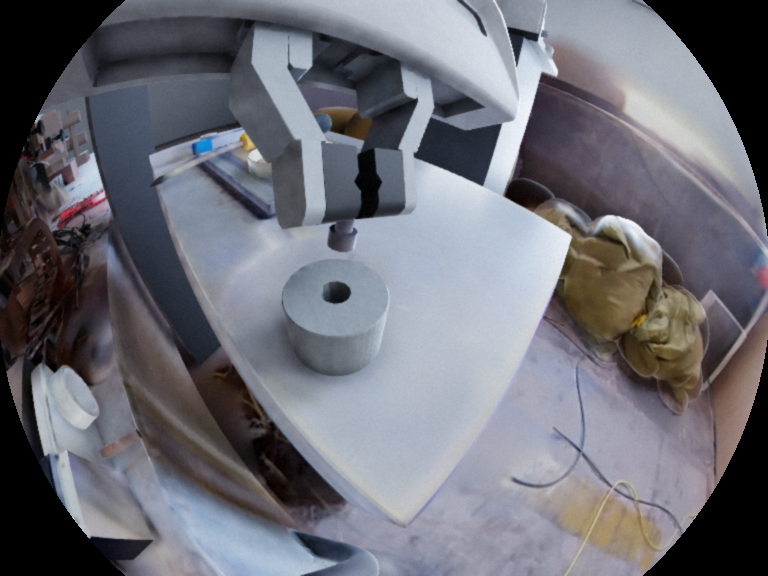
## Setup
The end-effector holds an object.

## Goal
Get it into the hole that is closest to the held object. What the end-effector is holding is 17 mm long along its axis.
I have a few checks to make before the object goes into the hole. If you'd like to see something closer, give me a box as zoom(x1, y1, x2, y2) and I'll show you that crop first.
zoom(270, 220, 410, 360)
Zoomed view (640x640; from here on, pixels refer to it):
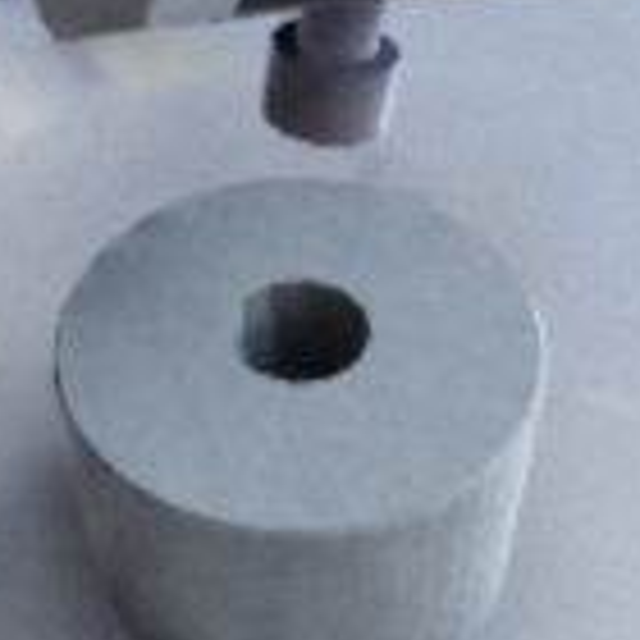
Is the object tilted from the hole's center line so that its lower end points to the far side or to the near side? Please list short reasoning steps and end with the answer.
If it were straight, the object would be seen about 55° from end-on
It's seen about 62° from end-on
Its tail end leans 62 - 55 = 7° to the far side, so its lower end points to the near side
Final answer: Near side
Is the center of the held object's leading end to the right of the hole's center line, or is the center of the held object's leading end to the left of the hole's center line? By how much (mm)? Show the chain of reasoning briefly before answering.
Lower end at (323, 114), hole at (299, 329)
Gap along the axis ≈ 15.4 mm
Pushed straight in, it lands at (318, 293)
Its miss has a component of 18.2 px right
Scale that way ≈ 14.4 px/mm
Offset = 18.2 / 14.4 = 1.3 mm
Final answer: 1.3 mm right
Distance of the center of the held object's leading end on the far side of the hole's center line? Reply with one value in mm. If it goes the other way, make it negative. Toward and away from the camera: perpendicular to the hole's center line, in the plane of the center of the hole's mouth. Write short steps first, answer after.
Lower end at (323, 114), hole at (299, 329)
Gap along the axis ≈ 15.4 mm
Pushed straight in, it lands at (318, 293)
Its miss has a component of 35.9 px to the far side
Scale that way ≈ 10.13 px/mm
Offset = 35.9 / 10.13 = 3.5 mm
Final answer: 3.5
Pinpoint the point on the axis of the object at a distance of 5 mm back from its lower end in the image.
(336, 42)
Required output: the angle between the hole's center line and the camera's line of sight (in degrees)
45
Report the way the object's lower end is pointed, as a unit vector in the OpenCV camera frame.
[-0.24, 0.78, 0.57]
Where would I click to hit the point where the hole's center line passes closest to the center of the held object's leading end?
(301, 148)
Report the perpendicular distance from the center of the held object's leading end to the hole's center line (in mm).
3.8
